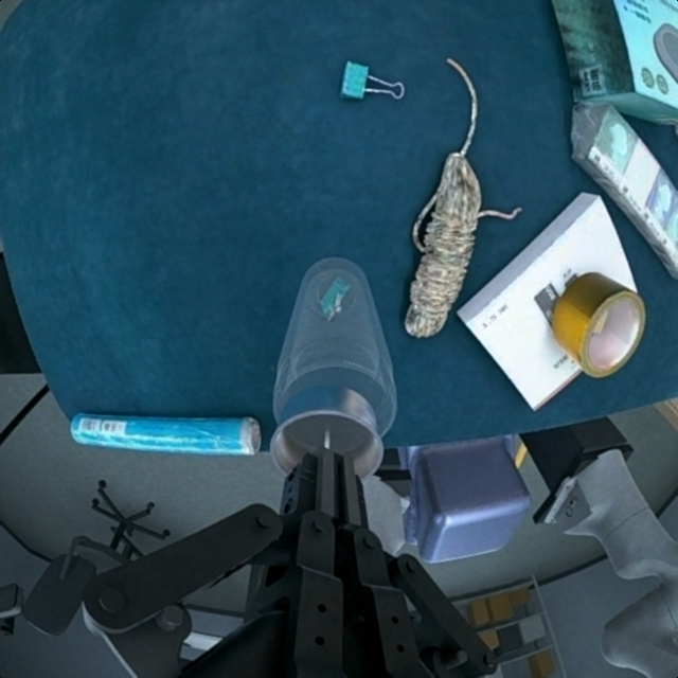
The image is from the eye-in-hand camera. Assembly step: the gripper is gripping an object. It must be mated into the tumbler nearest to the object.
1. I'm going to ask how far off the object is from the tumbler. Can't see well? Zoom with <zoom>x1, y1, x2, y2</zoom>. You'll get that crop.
<zoom>220, 320, 410, 510</zoom>
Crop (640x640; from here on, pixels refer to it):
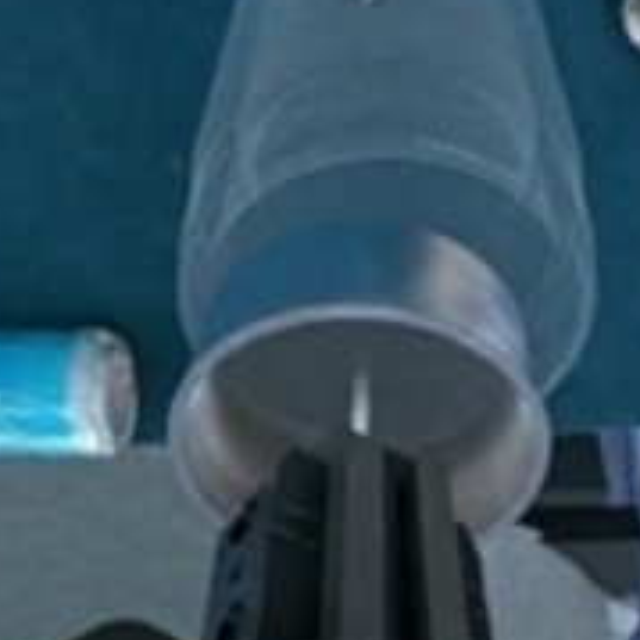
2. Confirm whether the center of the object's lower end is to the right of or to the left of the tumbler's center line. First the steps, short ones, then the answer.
Leading end at [362, 353], tumbler at [387, 315]
Gap along the axis ≈ 2.8 mm
Pushed straight in, it lands at [363, 341]
Its miss has a component of 23.9 px to the left
Scale that way ≈ 6.81 px/mm
Offset = 23.9 / 6.81 = 3.5 mm
Answer: Left
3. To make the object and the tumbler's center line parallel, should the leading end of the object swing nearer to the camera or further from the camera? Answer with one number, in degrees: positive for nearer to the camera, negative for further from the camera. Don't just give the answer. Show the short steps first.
If it were straight, the object would be seen about 43° from end-on
It's seen about 40° from end-on
Its tail end leans 43 - 40 = 3° nearer to the camera, so its leading end points further from the camera
Answer: +3
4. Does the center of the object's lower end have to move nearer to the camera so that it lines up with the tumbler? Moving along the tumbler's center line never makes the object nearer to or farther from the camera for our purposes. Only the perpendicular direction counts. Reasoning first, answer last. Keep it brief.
Leading end at [362, 353], tumbler at [387, 315]
Gap along the axis ≈ 2.8 mm
Pushed straight in, it lands at [363, 341]
Its miss has a component of 25.8 px further from the camera
Scale that way ≈ 5.07 px/mm
Offset = 25.8 / 5.07 = 5.1 mm
Answer: Yes
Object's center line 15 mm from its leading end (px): [359, 422]
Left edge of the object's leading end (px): [202, 348]
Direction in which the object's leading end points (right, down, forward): [0.00, -0.42, 0.91]
